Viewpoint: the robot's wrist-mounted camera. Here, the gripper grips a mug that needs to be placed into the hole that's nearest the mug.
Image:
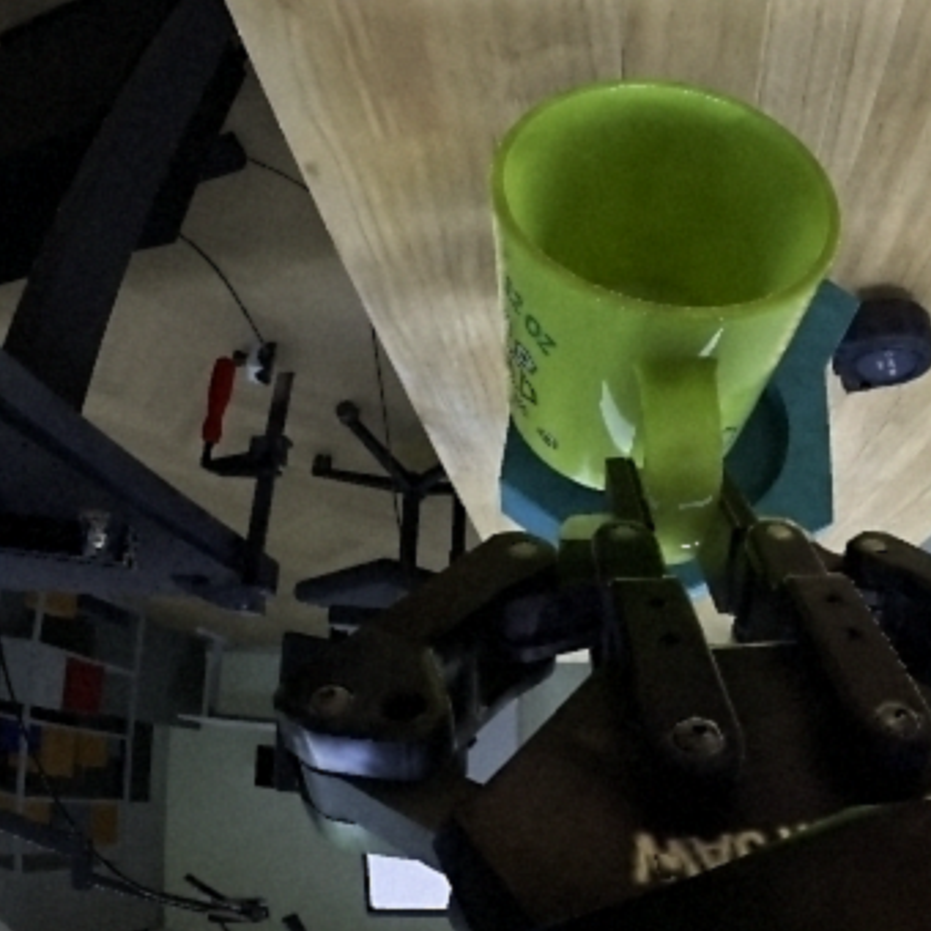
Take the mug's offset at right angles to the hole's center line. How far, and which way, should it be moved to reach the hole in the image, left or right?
21 mm right
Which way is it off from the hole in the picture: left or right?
Left
